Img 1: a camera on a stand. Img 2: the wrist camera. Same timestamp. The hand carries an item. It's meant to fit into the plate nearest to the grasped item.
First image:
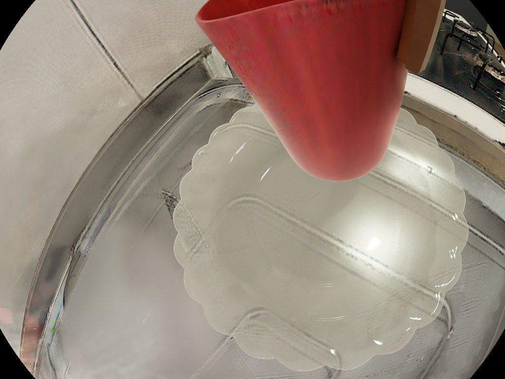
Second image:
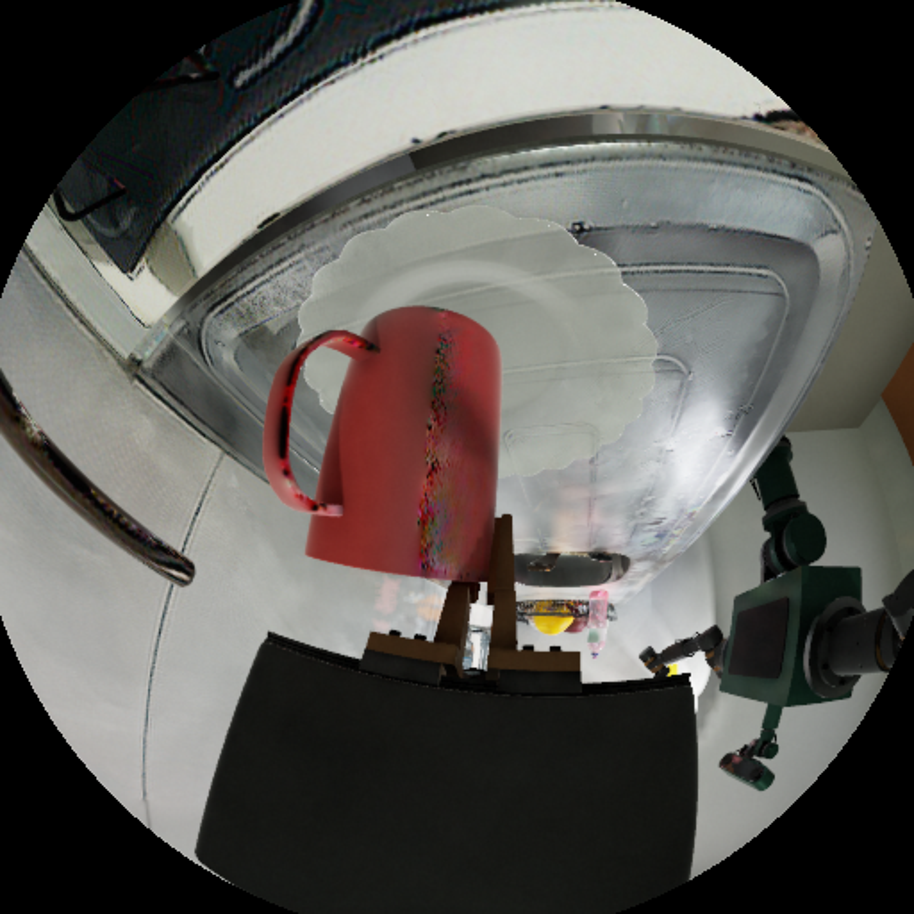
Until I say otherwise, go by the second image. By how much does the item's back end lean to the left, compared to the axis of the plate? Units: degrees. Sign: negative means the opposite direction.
-2

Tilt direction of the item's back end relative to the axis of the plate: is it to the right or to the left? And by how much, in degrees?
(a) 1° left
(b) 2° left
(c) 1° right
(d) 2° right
d

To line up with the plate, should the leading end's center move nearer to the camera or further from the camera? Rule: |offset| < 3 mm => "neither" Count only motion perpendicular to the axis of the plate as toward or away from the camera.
Further

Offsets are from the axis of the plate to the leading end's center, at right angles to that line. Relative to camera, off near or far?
Near

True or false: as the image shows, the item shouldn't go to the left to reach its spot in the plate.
True

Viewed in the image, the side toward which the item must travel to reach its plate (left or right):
Right

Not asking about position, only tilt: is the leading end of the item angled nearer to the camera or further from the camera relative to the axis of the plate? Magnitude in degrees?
Nearer, 11°

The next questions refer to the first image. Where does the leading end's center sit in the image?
x=336, y=133

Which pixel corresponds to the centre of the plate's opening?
x=324, y=188

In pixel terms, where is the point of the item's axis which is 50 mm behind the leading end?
x=327, y=79

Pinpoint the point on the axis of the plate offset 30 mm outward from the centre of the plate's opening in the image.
x=326, y=160

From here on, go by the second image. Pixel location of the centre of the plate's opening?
x=471, y=390

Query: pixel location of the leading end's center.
x=429, y=353

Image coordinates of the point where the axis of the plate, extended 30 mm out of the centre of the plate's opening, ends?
x=465, y=431

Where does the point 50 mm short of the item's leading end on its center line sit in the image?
x=413, y=443

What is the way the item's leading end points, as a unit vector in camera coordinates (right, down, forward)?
[0.11, -0.94, 0.33]

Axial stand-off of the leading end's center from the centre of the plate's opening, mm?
7.4 mm

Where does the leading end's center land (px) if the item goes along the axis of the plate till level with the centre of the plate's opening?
x=431, y=343

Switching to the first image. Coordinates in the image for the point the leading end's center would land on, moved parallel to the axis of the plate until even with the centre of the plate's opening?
x=335, y=140
